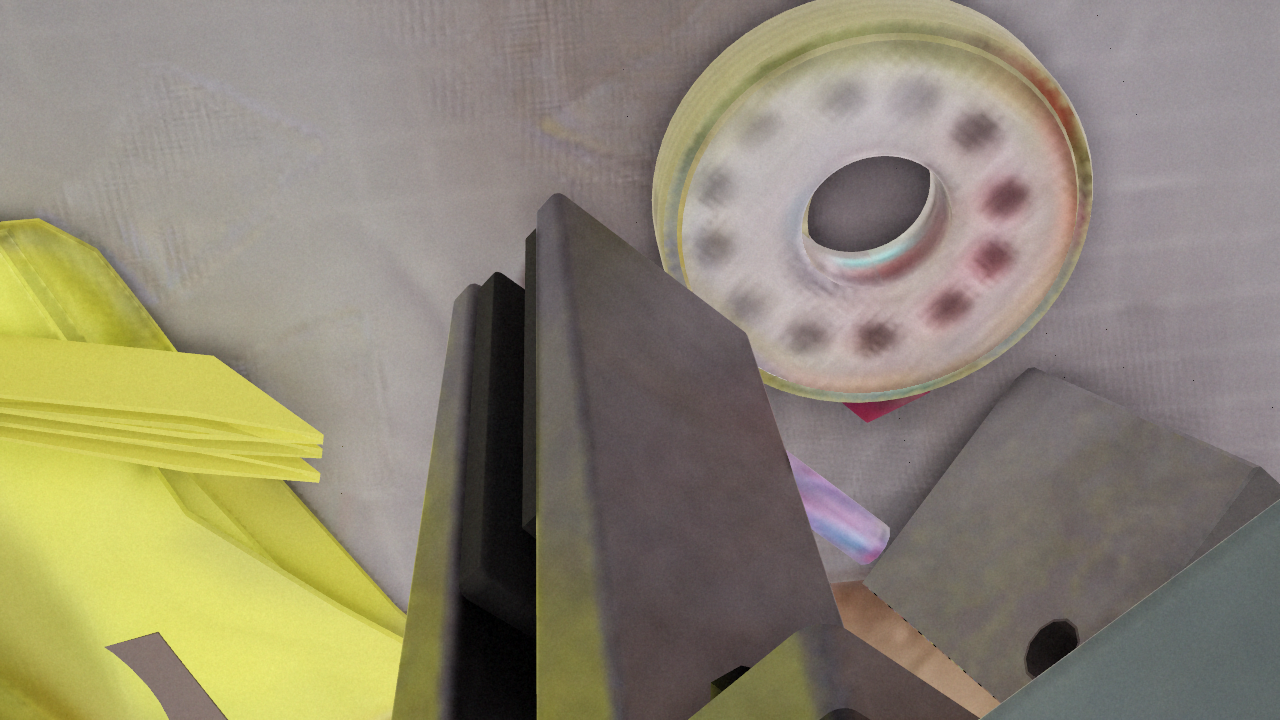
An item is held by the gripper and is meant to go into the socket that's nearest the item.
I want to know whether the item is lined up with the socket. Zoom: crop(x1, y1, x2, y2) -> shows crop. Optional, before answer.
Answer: crop(770, 330, 1160, 720)
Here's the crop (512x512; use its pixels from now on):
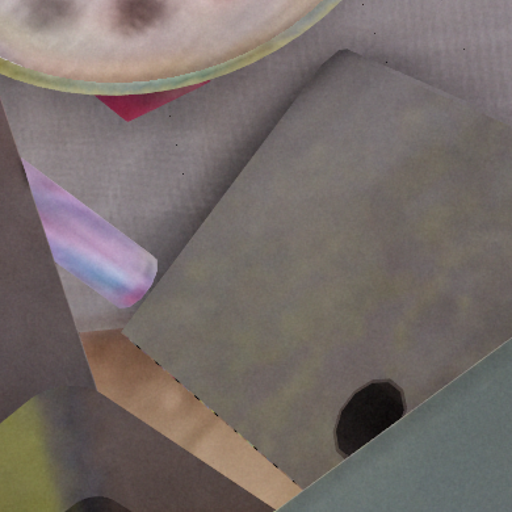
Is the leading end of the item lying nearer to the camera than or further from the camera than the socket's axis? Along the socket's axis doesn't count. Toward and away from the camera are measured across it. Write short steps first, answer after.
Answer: Leading end at (136, 281), socket at (369, 420)
Gap along the axis ≈ 29.0 mm
Pushed straight in, it lands at (330, 423)
Its miss has a component of 29.4 px further from the camera
Scale that way ≈ 7.06 px/mm
Offset = 29.4 / 7.06 = 4.2 mm
Final answer: Further
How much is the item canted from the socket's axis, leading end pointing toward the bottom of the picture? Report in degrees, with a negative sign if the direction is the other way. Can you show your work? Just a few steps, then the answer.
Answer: Leading end at (136, 281)
10 mm back along its center line: (62, 227)
If it were straight, that would be at (63, 228)
The difference has a component of 0.3 px toward the top of the picture
At about 10.72 px/mm, that's 0.3 / 10.72 = 0.0 mm
Its rear end leans asin(0.0 / 10) = 0° that way
Final answer: 0
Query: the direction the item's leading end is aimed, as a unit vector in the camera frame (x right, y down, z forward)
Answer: [0.75, 0.55, 0.37]
